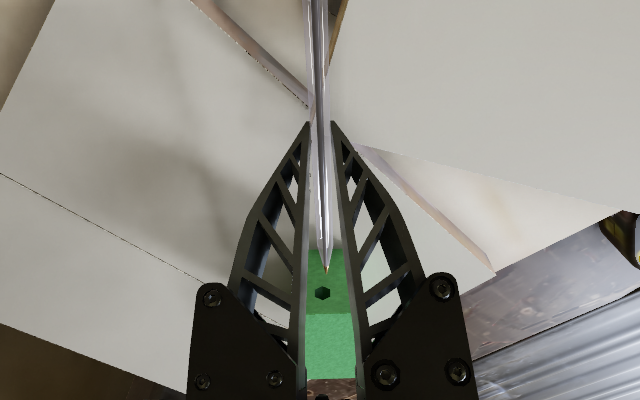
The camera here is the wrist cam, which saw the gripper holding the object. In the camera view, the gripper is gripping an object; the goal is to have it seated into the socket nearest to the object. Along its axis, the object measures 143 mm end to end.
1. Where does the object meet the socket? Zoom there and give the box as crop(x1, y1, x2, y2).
crop(270, 210, 400, 340)
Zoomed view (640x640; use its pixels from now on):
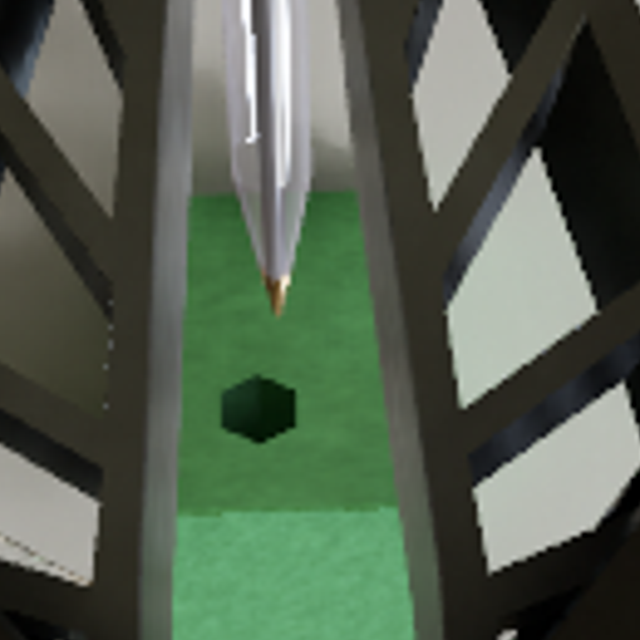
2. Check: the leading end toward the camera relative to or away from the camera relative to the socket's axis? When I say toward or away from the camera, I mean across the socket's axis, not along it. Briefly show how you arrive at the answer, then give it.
Leading end at (277, 313), socket at (258, 408)
Gap along the axis ≈ 15.7 mm
Pushed straight in, it lands at (281, 422)
Its miss has a component of 14.4 px toward the camera
Scale that way ≈ 8.24 px/mm
Offset = 14.4 / 8.24 = 1.7 mm
Answer: toward
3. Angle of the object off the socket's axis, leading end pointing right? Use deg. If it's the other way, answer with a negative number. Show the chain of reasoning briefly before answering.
Leading end at (277, 313)
30 mm back along its center line: (267, 72)
If it were straight, that would be at (268, 68)
The difference has a component of 1.1 px left
At about 12.12 px/mm, that's 1.1 / 12.12 = 0.1 mm
Its back end leans asin(0.1 / 30) = 0° that way
Answer: 0
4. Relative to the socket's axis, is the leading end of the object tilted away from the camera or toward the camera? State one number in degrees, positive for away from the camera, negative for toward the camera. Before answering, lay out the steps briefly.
Leading end at (277, 313)
30 mm back along its center line: (267, 72)
If it were straight, that would be at (268, 68)
The difference has a component of 3.2 px toward the camera
At about 8.01 px/mm, that's 3.2 / 8.01 = 0.4 mm
Its back end leans asin(0.4 / 30) = 1° that way, so its leading end points away from the camera
Answer: 1
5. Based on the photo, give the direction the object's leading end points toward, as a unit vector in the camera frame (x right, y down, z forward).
[0.04, 0.78, 0.62]
